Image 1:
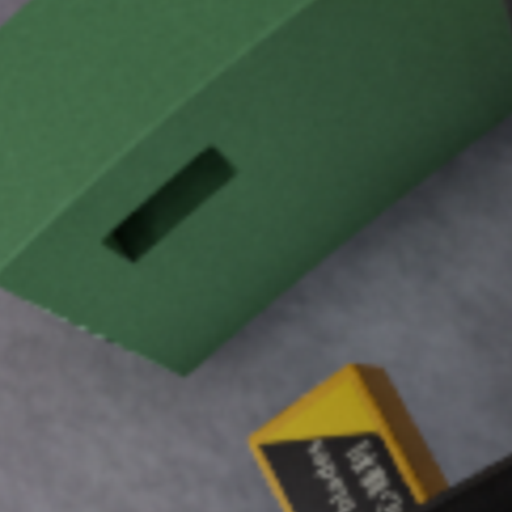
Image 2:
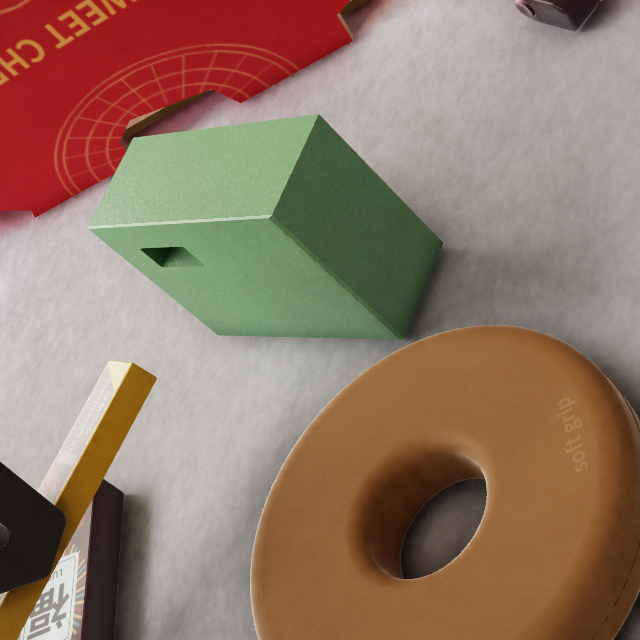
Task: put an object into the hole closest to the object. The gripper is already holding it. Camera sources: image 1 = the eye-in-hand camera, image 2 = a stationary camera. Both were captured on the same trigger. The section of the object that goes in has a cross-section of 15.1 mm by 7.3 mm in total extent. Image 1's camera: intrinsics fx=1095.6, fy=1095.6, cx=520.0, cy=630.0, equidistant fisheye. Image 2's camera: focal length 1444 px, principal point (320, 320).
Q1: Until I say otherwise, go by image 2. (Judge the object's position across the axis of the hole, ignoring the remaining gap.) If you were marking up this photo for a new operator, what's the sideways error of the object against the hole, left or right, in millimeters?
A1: Right, 3.2 mm

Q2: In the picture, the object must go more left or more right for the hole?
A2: More left

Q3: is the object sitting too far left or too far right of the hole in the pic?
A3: too far right

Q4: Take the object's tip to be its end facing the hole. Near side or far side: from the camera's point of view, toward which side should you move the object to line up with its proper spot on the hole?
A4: Near side

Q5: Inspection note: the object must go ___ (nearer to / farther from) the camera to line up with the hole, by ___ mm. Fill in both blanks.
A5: Nearer to, 3.4 mm

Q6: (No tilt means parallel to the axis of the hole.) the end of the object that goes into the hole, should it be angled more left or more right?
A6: left

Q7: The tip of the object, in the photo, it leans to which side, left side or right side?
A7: right

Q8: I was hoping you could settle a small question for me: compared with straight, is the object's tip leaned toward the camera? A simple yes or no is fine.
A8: Yes
